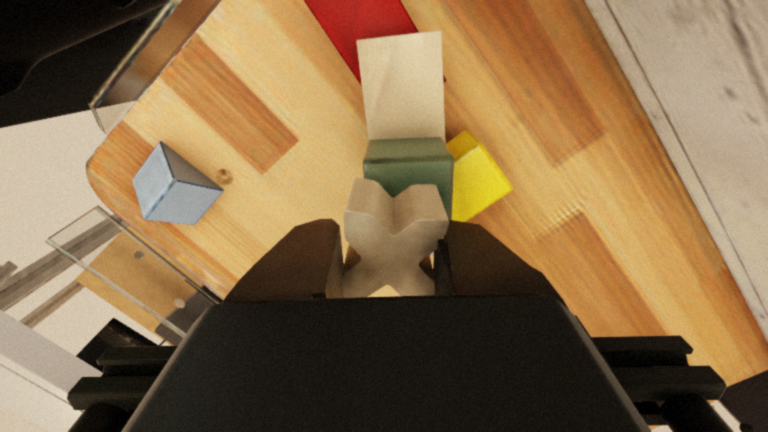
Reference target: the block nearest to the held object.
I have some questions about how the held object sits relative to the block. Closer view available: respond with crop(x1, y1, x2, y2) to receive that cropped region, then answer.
crop(250, 100, 490, 340)
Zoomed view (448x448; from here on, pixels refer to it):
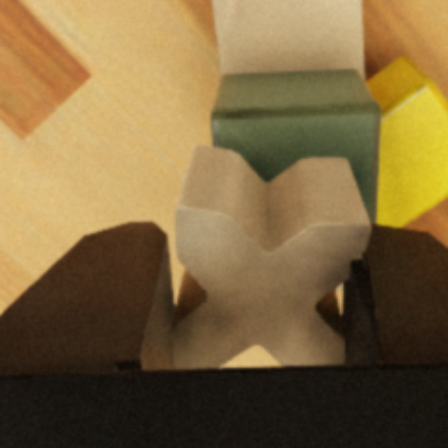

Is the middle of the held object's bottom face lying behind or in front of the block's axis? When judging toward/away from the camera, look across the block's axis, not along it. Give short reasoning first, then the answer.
Leading end at (262, 221), block at (296, 190)
Gap along the axis ≈ 9.8 mm
Pushed straight on, it lands at (261, 198)
Its miss has a component of 4.2 px away from the viewer
Scale that way ≈ 5.23 px/mm
Offset = 4.2 / 5.23 = 0.8 mm
Answer: behind

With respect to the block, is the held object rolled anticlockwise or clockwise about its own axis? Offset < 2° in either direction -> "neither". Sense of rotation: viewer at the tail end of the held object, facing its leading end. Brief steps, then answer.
Across its leading end, its midline runs from (187, 214) to (337, 229)
Matched to the block, that would run from (187, 224) to (337, 219)
So it's rolled about 8° clockwise
Answer: clockwise

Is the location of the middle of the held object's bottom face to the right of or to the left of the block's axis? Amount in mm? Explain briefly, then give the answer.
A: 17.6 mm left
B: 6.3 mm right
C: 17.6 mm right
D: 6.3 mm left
Leading end at (262, 221), block at (296, 190)
Gap along the axis ≈ 9.8 mm
Pushed straight on, it lands at (261, 198)
Its miss has a component of 35.6 px to the left
Scale that way ≈ 5.69 px/mm
Offset = 35.6 / 5.69 = 6.3 mm
Answer: D

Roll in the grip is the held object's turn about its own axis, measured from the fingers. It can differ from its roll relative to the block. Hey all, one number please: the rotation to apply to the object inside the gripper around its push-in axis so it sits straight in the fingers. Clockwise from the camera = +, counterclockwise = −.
-8°
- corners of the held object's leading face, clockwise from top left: (192, 142), (349, 157), (325, 293), (183, 280)
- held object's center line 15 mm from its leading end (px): (263, 266)
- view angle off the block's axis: 23°
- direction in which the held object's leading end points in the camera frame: [0.01, -0.42, 0.91]
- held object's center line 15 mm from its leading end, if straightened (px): (263, 266)
